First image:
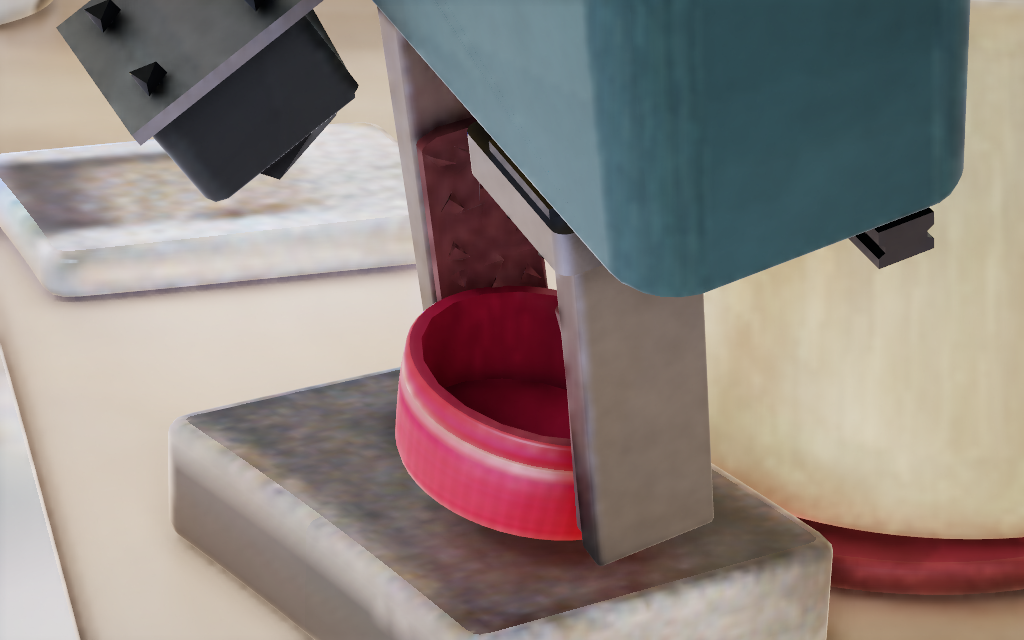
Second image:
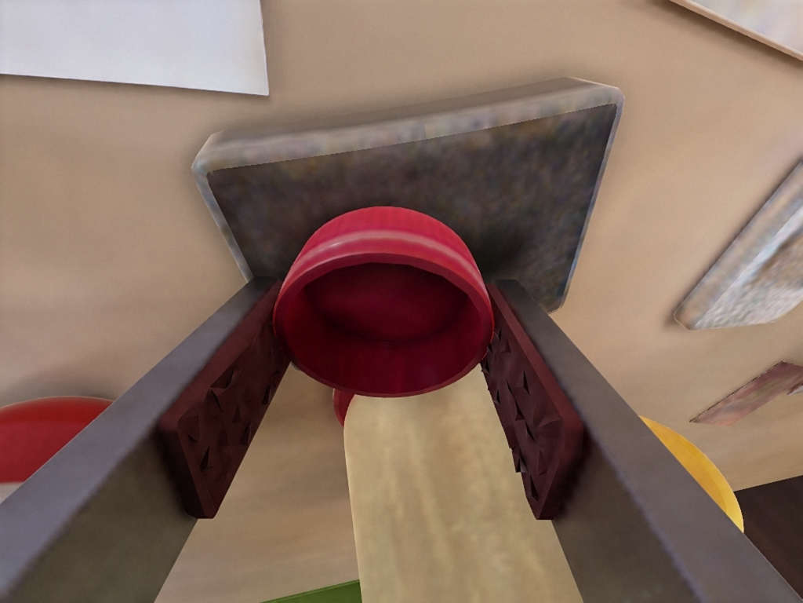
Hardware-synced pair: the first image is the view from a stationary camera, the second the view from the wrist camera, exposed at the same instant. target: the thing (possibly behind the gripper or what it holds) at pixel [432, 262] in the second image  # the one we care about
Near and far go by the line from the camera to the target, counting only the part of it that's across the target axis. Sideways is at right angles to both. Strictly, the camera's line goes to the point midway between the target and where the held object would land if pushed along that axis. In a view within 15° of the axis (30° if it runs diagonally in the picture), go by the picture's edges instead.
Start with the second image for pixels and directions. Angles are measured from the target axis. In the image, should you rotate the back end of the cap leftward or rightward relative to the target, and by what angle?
Rightward, 13.5°
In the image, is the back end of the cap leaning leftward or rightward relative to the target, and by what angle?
Leftward, 13.5°
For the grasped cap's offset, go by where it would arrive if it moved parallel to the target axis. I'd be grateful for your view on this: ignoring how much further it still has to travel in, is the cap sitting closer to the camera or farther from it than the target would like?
closer
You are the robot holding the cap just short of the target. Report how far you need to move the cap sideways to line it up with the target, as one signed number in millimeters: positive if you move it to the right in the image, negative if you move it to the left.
+11.7 mm
